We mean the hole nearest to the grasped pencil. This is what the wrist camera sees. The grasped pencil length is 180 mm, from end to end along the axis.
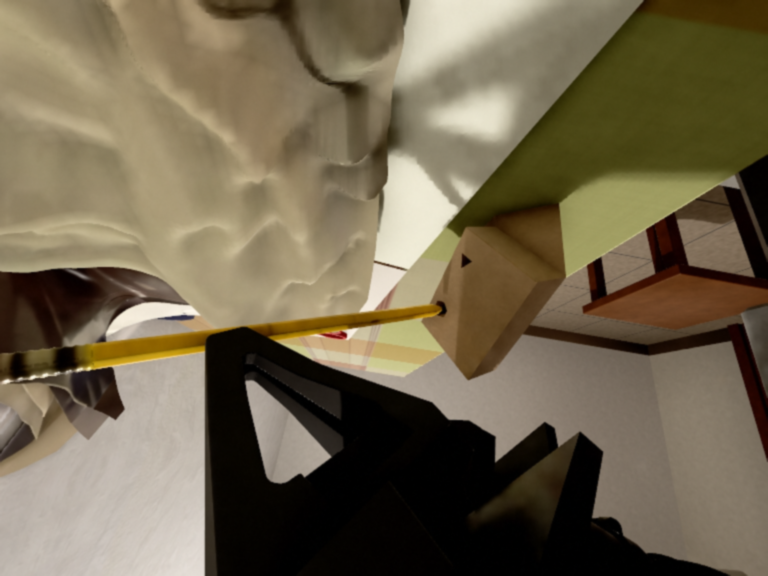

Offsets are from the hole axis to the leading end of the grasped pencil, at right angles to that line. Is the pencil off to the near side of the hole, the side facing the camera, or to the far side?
near

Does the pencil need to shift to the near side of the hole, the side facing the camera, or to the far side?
far

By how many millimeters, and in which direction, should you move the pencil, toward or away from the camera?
2 mm away from the camera

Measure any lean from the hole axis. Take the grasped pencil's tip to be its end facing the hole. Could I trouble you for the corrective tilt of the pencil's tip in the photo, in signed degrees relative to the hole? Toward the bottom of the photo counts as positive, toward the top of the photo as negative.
-1.9°

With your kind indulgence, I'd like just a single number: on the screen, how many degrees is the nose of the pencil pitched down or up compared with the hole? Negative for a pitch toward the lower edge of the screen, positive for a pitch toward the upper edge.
-1.9°

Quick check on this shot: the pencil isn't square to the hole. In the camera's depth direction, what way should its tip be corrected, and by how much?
Toward the camera, 8.5°

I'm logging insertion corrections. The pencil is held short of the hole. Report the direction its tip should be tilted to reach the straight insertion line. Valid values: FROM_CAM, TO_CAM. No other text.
TO_CAM

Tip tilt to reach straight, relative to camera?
8.5° toward the camera.
